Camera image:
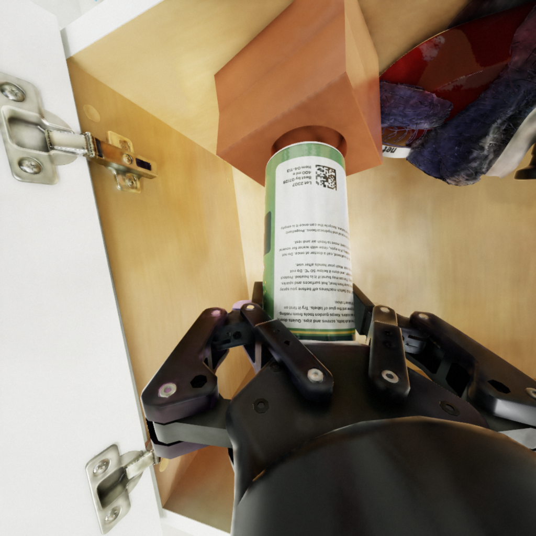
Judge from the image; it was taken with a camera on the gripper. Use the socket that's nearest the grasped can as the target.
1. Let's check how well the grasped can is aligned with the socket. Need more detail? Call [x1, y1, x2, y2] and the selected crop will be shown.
[110, 100, 440, 430]
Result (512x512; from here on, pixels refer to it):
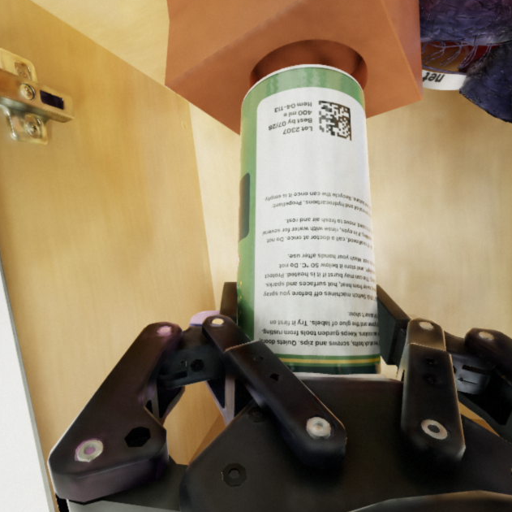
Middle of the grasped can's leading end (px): [300, 108]
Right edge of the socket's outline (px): [366, 81]
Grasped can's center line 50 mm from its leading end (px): [302, 195]
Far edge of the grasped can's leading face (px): [300, 141]
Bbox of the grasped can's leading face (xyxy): [241, 61, 363, 141]
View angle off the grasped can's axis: 54°
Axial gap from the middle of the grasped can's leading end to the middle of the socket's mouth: 0.0209 m
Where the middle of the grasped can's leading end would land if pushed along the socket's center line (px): [301, 73]
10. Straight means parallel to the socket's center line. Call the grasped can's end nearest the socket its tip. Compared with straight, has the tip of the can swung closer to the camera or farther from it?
farther
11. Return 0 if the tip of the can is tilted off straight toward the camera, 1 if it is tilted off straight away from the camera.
1
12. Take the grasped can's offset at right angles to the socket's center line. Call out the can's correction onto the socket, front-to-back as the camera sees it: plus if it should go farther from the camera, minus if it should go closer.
+11.0 mm
